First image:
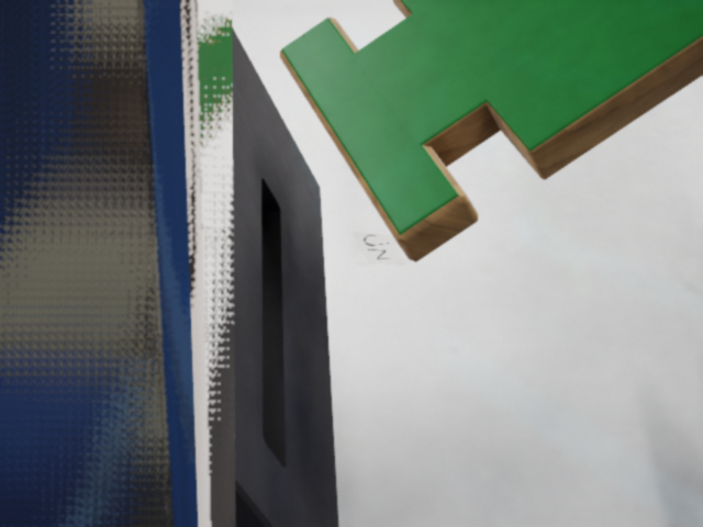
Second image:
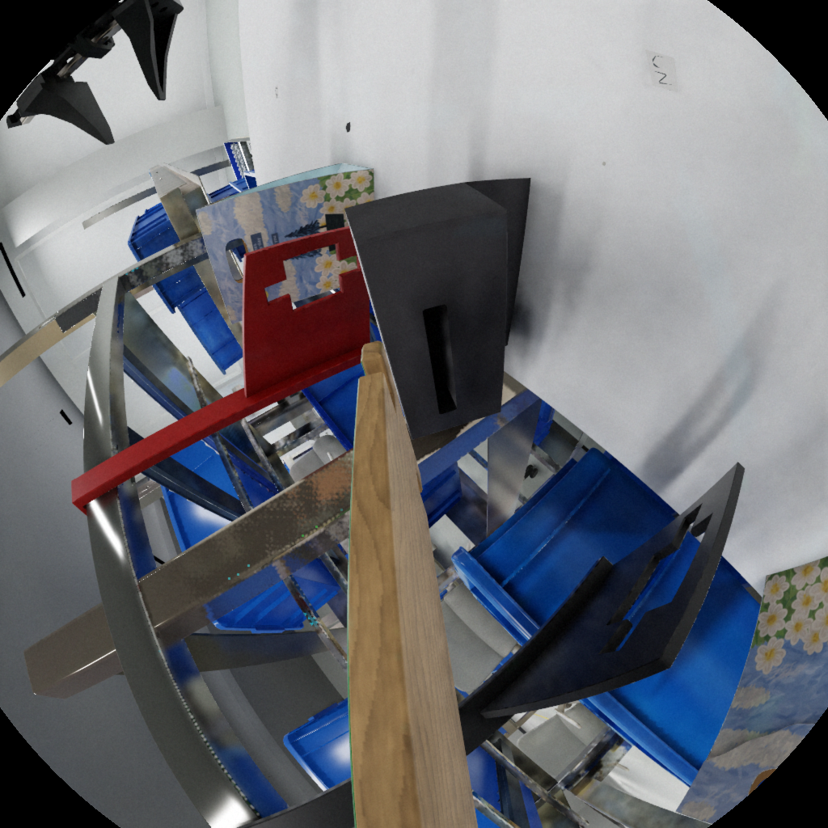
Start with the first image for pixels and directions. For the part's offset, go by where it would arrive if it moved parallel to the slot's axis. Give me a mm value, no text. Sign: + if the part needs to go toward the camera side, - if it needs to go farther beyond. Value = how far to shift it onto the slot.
-14.0
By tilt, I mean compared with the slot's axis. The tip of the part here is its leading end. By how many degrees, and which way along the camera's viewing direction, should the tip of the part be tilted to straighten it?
9° away from the camera
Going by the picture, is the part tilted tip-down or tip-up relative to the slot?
tip-down
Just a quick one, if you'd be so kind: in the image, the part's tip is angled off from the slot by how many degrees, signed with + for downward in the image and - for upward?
+16°
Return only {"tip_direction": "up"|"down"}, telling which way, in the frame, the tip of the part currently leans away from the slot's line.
{"tip_direction": "down"}
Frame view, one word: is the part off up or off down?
up
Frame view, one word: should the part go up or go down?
down
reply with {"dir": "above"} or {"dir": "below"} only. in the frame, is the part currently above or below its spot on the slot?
{"dir": "above"}
